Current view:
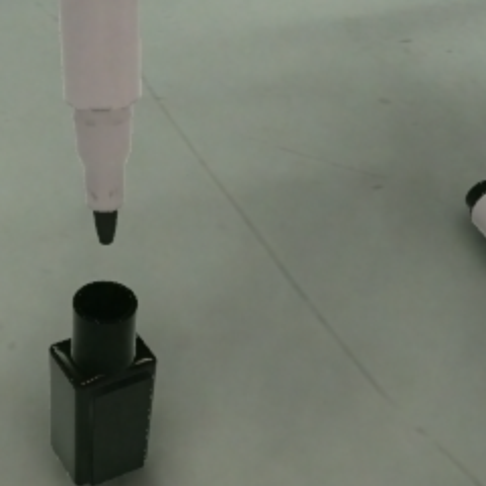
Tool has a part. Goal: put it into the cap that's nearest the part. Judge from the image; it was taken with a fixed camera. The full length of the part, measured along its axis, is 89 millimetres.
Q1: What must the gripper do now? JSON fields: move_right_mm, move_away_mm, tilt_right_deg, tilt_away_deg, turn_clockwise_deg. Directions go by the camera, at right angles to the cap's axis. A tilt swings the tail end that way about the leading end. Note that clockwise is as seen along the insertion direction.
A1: {"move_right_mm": 0.2, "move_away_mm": 0.0, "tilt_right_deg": 4, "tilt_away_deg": -13, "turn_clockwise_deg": 0}
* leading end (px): [106, 243]
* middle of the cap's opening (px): [105, 301]
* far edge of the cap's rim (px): [105, 283]
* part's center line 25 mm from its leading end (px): [100, 35]
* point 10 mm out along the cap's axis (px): [107, 242]
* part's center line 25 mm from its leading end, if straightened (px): [114, 54]
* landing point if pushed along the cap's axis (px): [103, 301]
